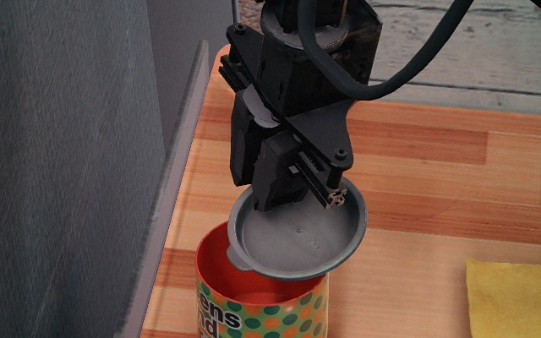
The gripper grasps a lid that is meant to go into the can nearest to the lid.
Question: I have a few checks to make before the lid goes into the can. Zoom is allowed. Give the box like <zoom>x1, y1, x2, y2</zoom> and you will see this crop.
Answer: <zoom>100, 8, 430, 338</zoom>
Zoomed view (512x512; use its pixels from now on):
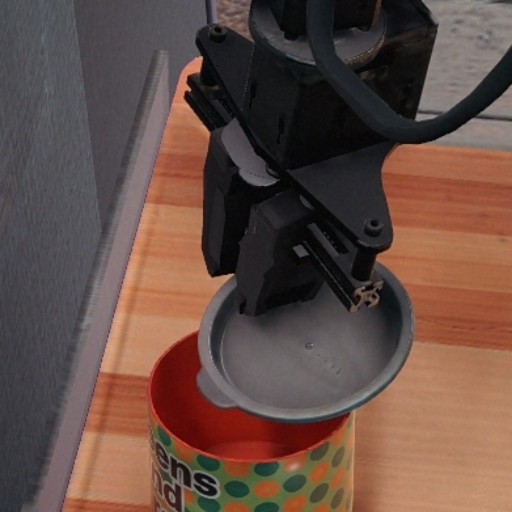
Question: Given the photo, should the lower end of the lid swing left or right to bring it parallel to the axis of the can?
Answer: left
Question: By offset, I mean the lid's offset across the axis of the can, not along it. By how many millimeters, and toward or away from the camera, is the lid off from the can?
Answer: 7.1 mm away from the camera.
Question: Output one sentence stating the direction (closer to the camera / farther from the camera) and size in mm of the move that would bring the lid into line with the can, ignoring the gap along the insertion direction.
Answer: Move it 7.1 mm closer to the camera.
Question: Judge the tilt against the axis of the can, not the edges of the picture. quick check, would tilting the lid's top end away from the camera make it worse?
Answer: no
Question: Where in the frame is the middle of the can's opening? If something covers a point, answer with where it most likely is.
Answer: [251, 388]
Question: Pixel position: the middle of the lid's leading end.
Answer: [308, 343]
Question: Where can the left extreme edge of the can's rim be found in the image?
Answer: [150, 387]
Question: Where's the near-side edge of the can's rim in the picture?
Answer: [249, 460]
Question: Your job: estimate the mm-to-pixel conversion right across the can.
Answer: 3.3
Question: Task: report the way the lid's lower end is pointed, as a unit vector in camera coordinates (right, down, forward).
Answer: [0.16, 0.62, 0.77]
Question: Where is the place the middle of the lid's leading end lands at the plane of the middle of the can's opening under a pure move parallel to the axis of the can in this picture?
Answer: [308, 373]
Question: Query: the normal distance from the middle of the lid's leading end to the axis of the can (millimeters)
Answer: 18.7 mm
